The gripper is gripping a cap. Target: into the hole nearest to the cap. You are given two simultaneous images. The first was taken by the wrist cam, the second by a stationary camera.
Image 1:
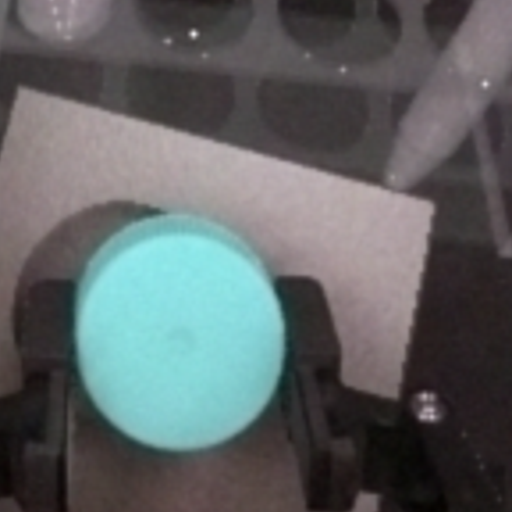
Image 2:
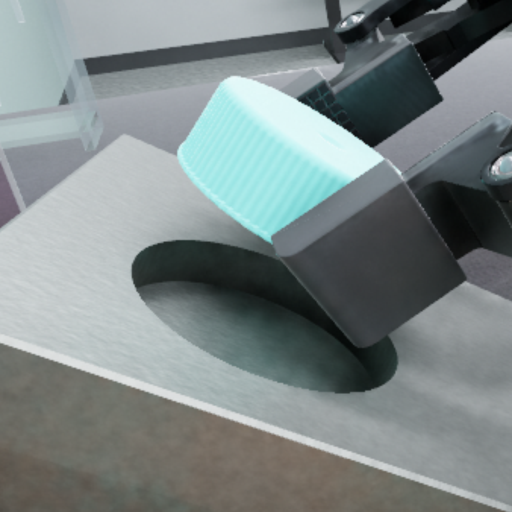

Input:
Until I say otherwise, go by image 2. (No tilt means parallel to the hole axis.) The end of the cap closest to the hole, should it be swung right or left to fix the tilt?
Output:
It should be swung right.

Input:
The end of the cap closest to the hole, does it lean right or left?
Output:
It leans left.

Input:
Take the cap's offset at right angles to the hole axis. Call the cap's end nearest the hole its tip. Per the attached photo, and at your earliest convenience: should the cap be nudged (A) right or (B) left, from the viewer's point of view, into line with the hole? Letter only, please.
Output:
A

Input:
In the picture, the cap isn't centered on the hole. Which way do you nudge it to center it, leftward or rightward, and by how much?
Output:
Rightward, 4.0 mm

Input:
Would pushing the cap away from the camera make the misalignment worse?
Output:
Yes

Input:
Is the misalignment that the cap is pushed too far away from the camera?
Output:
Yes
